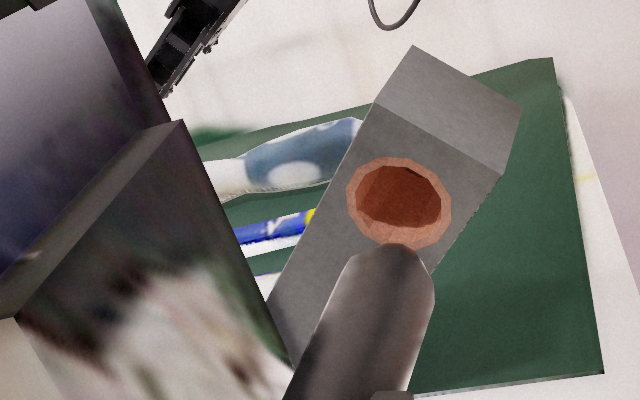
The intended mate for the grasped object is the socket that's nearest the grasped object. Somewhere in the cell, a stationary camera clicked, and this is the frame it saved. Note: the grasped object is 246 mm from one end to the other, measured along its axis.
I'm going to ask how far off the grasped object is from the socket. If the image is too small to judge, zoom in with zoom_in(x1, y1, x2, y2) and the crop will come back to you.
zoom_in(210, 20, 590, 400)
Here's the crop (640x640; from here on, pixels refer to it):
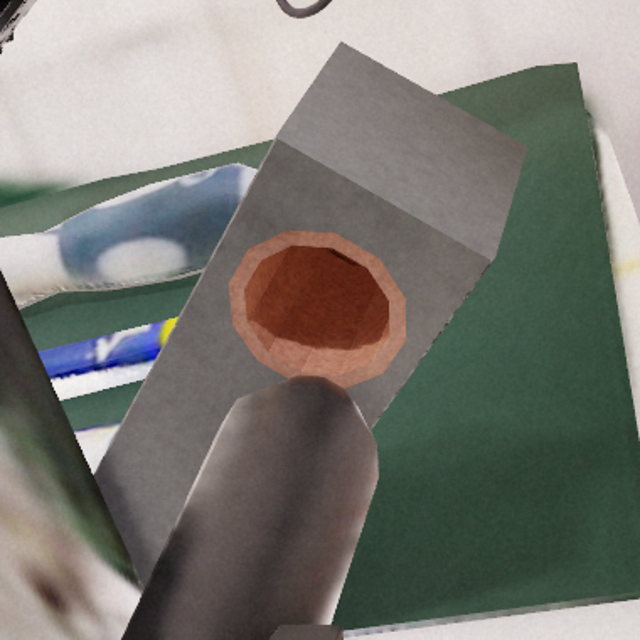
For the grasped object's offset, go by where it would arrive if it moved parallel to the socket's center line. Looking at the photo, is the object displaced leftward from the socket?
No
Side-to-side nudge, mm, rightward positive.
-6 mm
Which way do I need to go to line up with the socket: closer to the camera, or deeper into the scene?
Closer to the camera.
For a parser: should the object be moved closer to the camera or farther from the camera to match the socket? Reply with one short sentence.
It should be moved closer to the camera.
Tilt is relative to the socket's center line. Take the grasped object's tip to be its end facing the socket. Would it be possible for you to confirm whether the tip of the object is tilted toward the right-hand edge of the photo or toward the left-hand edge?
It is tilted toward the left-hand edge.
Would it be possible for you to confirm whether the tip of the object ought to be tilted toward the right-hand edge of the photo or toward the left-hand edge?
It ought to be tilted toward the right-hand edge.
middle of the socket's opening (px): [316, 311]
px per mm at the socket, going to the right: 6.2
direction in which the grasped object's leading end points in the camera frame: [0.31, -0.53, 0.79]
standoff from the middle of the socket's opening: 20 mm
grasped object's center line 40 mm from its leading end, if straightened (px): [235, 592]
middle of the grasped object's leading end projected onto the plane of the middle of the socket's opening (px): [344, 342]
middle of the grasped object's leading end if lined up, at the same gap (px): [283, 379]
